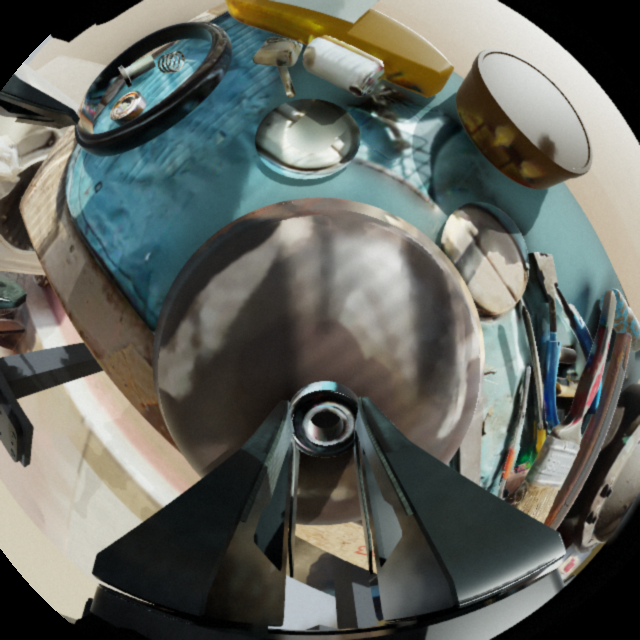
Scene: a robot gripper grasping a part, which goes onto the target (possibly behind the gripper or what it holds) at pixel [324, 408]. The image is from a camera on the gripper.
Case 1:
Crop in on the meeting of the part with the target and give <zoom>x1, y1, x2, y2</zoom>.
<zoom>180, 270, 490, 580</zoom>
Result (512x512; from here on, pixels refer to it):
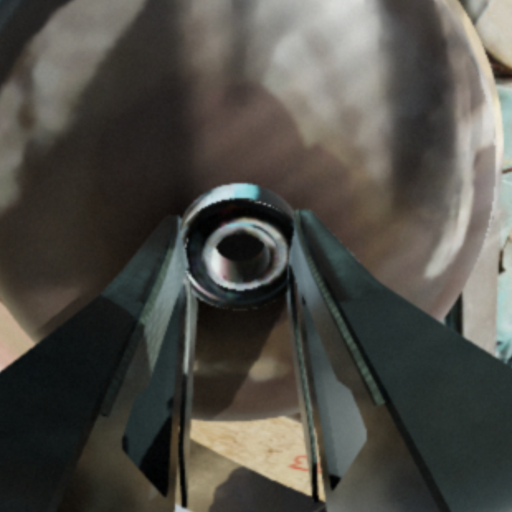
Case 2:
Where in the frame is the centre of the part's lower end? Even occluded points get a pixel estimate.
[239, 239]
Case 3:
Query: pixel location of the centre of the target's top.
[238, 227]
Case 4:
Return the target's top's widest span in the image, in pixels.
312 px
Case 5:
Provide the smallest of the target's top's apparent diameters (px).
290 px
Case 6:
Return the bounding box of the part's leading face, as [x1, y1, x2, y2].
[178, 182, 299, 289]
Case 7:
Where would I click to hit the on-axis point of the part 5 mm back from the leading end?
[240, 249]
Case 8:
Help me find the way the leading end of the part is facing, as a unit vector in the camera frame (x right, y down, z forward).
[-0.01, -0.14, 0.99]
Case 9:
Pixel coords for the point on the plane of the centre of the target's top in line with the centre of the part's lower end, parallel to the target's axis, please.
[238, 233]
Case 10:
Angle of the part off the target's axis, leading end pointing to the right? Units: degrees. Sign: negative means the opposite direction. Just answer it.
0
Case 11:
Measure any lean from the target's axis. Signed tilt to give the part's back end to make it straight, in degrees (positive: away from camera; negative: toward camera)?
-5°
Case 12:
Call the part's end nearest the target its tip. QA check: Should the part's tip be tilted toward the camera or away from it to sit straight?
The tip should be tilted 5° away from the camera.
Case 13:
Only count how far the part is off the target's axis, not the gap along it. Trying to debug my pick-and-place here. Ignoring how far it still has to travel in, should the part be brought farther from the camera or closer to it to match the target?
Closer
